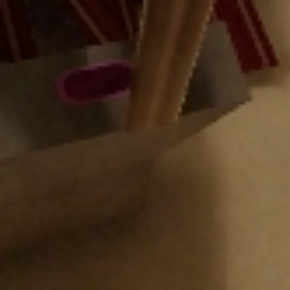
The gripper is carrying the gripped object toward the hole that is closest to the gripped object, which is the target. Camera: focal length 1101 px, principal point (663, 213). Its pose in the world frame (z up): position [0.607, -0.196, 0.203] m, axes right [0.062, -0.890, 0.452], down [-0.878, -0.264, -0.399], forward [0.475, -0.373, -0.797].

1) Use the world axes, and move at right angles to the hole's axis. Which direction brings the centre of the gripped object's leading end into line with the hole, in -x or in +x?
+x

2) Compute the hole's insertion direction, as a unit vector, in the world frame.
[0.24, 0.22, -0.95]

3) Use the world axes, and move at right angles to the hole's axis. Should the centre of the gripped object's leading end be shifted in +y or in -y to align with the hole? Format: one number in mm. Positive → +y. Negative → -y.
+6

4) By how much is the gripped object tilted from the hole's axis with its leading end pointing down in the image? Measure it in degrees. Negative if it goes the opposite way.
+6

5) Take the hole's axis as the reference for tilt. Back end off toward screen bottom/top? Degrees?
Toward screen top, 6°

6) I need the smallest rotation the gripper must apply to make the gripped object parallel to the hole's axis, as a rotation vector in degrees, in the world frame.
[10, -4, 2]

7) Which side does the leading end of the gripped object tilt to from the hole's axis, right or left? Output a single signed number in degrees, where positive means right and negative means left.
+9

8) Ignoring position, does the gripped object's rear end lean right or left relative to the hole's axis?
left

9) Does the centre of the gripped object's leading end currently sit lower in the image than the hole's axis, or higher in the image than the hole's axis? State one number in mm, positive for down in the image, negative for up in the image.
+5

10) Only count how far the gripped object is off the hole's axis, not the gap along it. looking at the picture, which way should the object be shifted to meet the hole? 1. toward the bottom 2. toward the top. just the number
2

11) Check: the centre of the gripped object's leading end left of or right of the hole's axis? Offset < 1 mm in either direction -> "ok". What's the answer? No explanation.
right

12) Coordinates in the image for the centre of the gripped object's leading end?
(150, 122)

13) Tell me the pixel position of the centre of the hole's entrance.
(99, 81)

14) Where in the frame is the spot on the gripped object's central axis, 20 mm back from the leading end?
(164, 65)

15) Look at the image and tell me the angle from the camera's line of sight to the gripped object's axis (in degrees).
18

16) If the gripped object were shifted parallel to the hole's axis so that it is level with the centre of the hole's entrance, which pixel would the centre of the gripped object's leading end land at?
(143, 127)

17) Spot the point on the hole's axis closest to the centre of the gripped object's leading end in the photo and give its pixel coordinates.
(106, 75)

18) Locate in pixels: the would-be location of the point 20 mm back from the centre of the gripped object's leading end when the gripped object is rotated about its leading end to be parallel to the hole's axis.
(197, 88)
